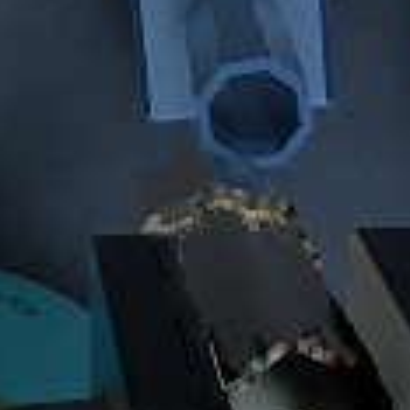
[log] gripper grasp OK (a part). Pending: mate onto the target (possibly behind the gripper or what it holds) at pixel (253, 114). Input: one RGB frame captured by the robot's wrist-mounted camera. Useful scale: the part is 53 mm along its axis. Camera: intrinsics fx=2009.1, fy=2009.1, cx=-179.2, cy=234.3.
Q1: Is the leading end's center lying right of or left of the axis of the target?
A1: left
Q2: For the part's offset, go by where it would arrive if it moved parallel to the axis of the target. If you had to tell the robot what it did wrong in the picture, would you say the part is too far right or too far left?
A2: I'd say it's too far left.
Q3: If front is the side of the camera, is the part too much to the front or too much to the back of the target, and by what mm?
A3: Too much to the back, 4.8 mm.
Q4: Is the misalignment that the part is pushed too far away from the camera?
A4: Yes
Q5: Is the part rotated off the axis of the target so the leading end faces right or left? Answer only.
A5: left
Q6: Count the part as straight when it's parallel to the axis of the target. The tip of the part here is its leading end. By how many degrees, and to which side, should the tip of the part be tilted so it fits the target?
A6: 6° to the right
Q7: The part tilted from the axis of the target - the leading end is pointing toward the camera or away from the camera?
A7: toward
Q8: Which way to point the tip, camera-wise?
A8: Away from the camera.
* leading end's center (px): x=199, y=223
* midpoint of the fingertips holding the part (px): x=259, y=336
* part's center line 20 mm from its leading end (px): x=230, y=291
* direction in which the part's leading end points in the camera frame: [0.03, -0.32, 0.95]
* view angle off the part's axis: 20°
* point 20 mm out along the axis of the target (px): x=265, y=162
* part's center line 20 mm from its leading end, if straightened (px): x=206, y=286
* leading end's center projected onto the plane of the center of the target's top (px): x=192, y=168
